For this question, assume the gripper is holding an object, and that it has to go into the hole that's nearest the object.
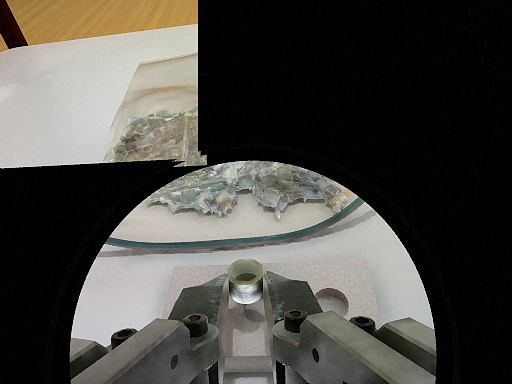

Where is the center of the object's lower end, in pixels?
(247, 292)
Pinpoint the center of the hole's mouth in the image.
(258, 305)
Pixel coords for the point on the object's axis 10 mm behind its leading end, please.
(245, 274)
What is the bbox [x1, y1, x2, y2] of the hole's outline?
[241, 289, 276, 322]
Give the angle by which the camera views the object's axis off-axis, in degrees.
43°
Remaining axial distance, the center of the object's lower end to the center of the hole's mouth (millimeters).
16 mm
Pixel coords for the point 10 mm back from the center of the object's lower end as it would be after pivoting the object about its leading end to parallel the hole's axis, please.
(244, 278)
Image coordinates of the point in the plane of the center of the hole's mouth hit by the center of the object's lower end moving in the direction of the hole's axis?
(251, 312)
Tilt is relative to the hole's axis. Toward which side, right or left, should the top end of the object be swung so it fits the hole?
left
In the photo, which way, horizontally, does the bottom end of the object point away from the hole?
Left
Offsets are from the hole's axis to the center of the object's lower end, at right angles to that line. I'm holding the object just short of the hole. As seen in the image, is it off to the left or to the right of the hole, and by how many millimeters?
To the left, 4 mm
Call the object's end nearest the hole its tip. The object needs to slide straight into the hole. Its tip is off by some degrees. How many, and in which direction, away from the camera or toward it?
11 degrees, toward the camera.
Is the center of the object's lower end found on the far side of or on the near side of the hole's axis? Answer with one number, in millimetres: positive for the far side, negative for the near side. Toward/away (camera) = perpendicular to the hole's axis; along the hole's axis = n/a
-2
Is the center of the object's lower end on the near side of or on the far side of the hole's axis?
near side
